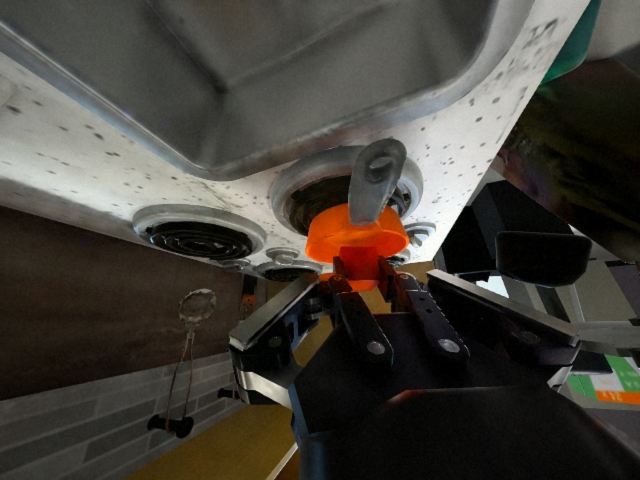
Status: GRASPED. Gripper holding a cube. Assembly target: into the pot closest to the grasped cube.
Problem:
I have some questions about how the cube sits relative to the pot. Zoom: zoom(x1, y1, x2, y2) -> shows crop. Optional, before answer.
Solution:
zoom(260, 170, 440, 350)
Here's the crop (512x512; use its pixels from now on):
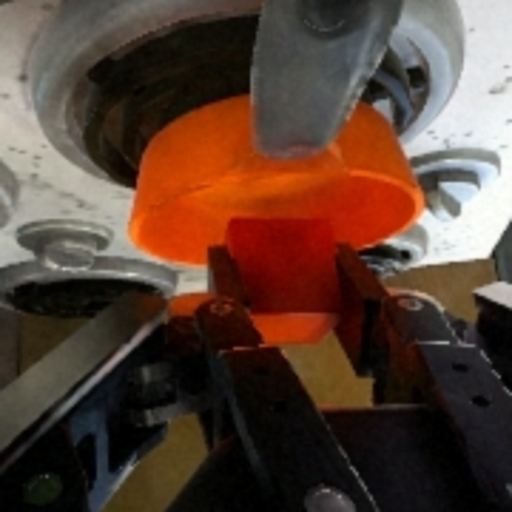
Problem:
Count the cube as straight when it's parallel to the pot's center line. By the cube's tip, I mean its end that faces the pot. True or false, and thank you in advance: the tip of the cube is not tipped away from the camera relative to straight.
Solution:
False
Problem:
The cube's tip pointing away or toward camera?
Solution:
away
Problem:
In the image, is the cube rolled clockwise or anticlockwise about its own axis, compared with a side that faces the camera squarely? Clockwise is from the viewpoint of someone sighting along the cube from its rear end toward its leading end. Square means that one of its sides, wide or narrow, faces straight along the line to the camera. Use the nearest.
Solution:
Clockwise
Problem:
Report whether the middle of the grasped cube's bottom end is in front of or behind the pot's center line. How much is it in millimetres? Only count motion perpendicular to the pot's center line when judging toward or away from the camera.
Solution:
Can't tell exactly from this view: probably between 5 mm in front and 7 mm behind. I'd look again from closer, or from another side.
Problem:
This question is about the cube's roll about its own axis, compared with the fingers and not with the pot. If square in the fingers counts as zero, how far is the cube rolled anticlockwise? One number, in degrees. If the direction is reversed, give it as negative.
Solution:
-3.2
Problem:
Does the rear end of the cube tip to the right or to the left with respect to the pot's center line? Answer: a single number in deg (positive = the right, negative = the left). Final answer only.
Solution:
0.0
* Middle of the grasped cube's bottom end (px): (271, 238)
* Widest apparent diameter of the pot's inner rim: 278 px
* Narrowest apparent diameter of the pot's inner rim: 87 px
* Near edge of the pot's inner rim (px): (266, 176)
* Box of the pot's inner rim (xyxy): [137, 173, 413, 265]
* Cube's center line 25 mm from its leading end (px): (279, 317)
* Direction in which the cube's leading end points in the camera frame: [-0.01, -0.87, 0.50]
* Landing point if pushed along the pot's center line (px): (270, 229)
